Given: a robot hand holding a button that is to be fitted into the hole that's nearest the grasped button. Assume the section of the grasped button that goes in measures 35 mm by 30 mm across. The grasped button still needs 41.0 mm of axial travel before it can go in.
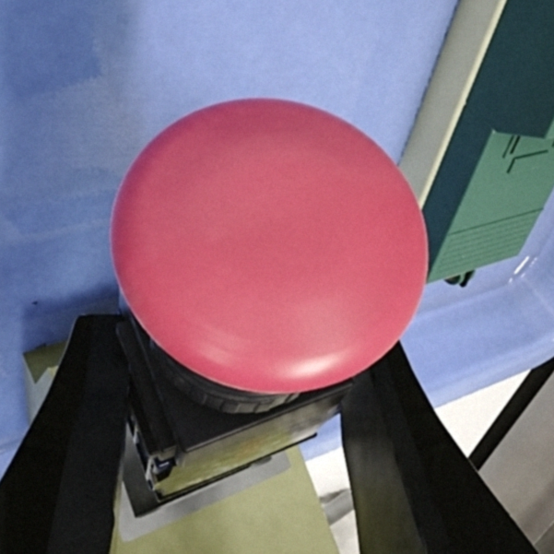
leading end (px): (211,397)
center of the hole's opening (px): (184,424)
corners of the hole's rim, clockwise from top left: (92,386), (228,340), (272,460), (135,520)
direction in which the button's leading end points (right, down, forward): [-0.18, 0.48, 0.86]
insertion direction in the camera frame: [-0.40, 0.38, 0.83]
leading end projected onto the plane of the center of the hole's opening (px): (157,428)
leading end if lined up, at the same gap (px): (244,394)
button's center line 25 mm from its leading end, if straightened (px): (258,372)
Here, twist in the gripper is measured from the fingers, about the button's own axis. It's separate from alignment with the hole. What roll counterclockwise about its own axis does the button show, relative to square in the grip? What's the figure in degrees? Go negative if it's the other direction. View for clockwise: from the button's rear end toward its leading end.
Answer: +20.8
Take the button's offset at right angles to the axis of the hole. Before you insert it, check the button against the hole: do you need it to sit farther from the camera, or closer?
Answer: Farther
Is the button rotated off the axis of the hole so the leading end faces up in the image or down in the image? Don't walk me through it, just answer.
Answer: down
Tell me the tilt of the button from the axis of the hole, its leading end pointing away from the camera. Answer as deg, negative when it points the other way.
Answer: +8.9
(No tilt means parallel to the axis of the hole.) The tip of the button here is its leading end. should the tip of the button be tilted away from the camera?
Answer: no
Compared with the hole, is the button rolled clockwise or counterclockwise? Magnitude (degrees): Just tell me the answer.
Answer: 1.3° clockwise
